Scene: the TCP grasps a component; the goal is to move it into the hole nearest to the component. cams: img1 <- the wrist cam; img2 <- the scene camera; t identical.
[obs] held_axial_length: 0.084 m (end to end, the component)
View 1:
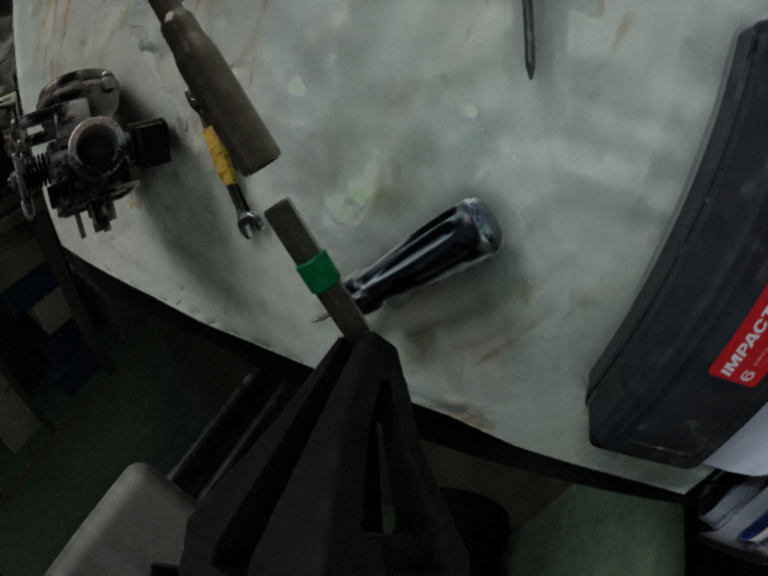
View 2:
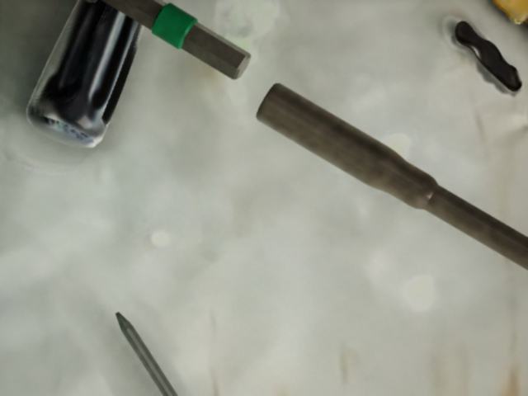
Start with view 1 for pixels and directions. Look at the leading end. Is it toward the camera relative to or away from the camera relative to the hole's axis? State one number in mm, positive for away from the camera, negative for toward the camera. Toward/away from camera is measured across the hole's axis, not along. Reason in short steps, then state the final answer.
View 1: leading end at (275, 204), hole at (263, 165)
View 2: leading end at (243, 68), hole at (266, 100)
Let g be the gap along the axis, d the offset away from view 1's camera, and s the offset to the right in view 1
s ≈ -2.8 mm
In view 1 it looks 11.1 mm out along the axis: 1.0 g + 0.07 d = 11.1
In view 2 it looks -4.8 mm across the axis (down is positive): -0.48 d + 0.88 s = -4.8
Solving: g = 10.8 mm, d = 4.9 mm
Answer: 4.9
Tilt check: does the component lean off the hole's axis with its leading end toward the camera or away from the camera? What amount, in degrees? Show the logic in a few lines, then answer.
If it were straight, the component would be seen about 92° from end-on
It's seen about 92° from end-on
Its tail end leans 92 - 92 = 0°
Answer: 0°
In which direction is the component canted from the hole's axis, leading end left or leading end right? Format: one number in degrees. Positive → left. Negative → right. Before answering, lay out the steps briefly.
Leading end at (275, 204)
30 mm back along its center line: (329, 288)
If it were straight, that would be at (331, 288)
The difference has a component of 1.6 px left
At about 3.31 px/mm, that's 1.6 / 3.31 = 0.5 mm
Its tail end leans asin(0.5 / 30) = 1° that way, so its leading end points right
Answer: -1
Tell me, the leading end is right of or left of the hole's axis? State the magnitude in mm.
left, 2.8 mm
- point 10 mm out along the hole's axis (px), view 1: (282, 196)
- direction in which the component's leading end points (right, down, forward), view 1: [-0.48, -0.80, -0.36]
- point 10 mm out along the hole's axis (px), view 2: (236, 83)
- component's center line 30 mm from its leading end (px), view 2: (155, 14)
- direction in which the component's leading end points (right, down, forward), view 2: [0.85, 0.52, -0.12]
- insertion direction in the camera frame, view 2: [0.85, 0.51, -0.13]
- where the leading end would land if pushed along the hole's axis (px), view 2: (276, 86)
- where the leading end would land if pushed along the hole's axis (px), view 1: (255, 172)
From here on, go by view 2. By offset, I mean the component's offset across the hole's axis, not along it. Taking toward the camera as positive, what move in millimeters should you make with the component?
2.9 mm
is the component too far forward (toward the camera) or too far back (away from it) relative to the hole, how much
too far back, 2.9 mm
